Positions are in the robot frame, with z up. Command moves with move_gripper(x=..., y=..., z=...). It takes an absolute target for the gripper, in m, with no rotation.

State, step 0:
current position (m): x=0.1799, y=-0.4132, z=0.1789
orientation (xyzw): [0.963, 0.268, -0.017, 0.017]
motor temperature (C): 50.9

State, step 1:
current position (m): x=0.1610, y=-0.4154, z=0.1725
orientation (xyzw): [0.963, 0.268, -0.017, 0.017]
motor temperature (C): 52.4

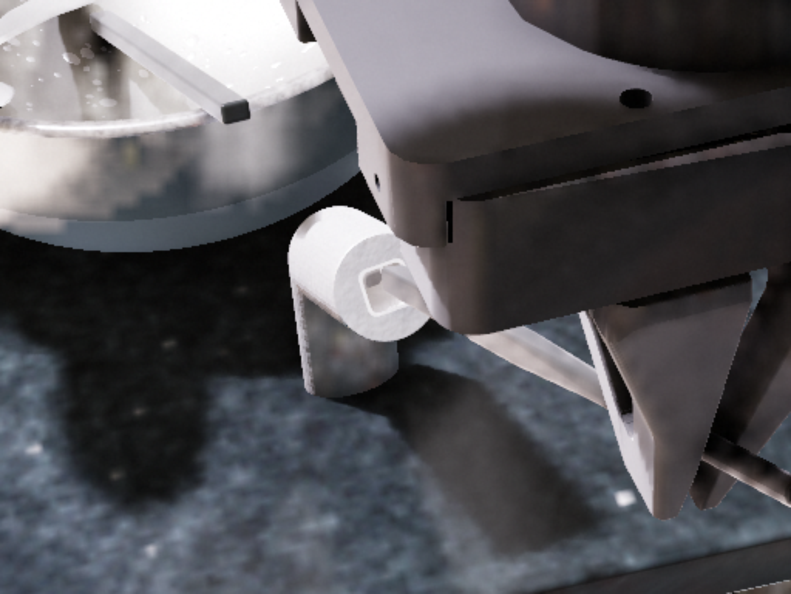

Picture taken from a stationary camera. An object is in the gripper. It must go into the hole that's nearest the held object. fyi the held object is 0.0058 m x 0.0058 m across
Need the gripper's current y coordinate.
-0.4154 m
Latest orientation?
[0.963, 0.268, -0.017, 0.017]
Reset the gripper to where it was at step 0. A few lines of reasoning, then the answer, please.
Now at x=0.1610, y=-0.4154, z=0.1725
Move by x=0.0189, y=0.0022, z=0.0064
x: 0.1610 + 0.0189 = 0.1799
y: -0.4154 + 0.0022 = -0.4132
z: 0.1725 + 0.0064 = 0.1789
Final answer: move_gripper(x=0.1799, y=-0.4132, z=0.1789)
